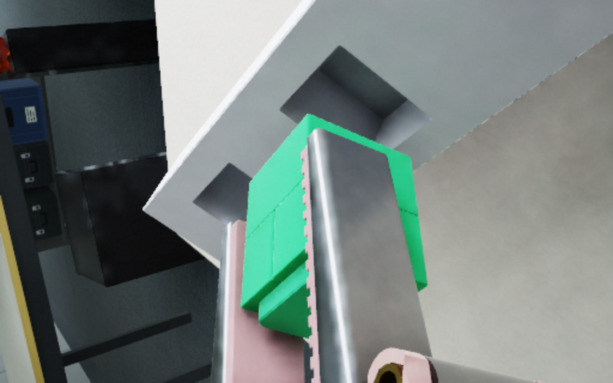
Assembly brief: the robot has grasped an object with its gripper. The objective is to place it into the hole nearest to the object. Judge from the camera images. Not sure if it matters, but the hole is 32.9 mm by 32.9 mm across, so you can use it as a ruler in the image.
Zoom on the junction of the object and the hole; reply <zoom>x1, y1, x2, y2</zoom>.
<zoom>220, 0, 490, 270</zoom>
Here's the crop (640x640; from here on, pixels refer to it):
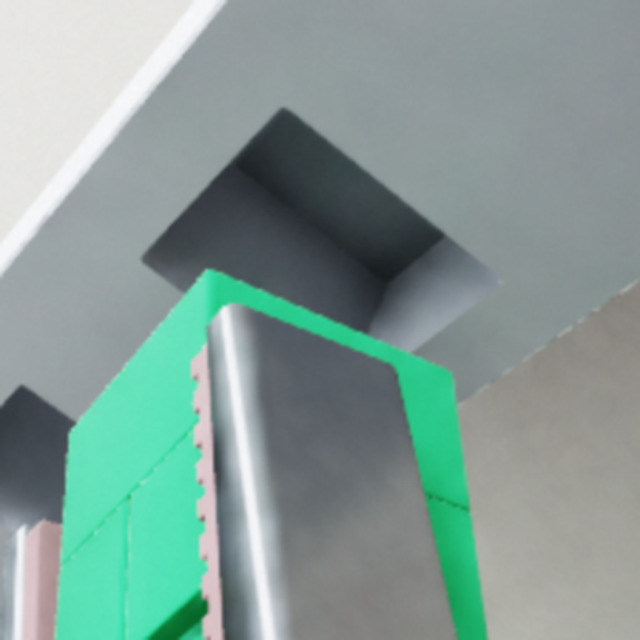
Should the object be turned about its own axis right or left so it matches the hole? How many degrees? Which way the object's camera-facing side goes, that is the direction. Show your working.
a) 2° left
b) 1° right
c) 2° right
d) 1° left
Across its leading end, its midline runs from (132,355) to (370,447)
Matched to the hole, that would run from (135,353) to (367,450)
So it's rolled about 2° left
Answer: c
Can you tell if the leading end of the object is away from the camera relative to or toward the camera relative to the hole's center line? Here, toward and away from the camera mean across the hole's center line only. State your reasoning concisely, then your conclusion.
Leading end at (256,403), hole at (313,269)
Gap along the axis ≈ 21.4 mm
Pushed straight in, it lands at (309,284)
Its miss has a component of 15.2 px away from the camera
Scale that way ≈ 6.05 px/mm
Offset = 15.2 / 6.05 = 2.5 mm
Answer: away
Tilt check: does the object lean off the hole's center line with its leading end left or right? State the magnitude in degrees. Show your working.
Leading end at (256,403)
10 mm back along its center line: (257,473)
If it were straight, that would be at (228,465)
The difference has a component of 30.4 px right
At about 9.15 px/mm, that's 30.4 / 9.15 = 3.3 mm
Its rear end leans asin(3.3 / 10) = 19° that way, so its leading end points left
Answer: left, 19°
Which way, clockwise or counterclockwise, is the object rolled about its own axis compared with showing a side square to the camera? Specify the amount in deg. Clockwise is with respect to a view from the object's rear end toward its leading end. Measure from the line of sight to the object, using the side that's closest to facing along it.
clockwise, 33°
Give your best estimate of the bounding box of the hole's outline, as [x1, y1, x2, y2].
[138, 104, 504, 408]
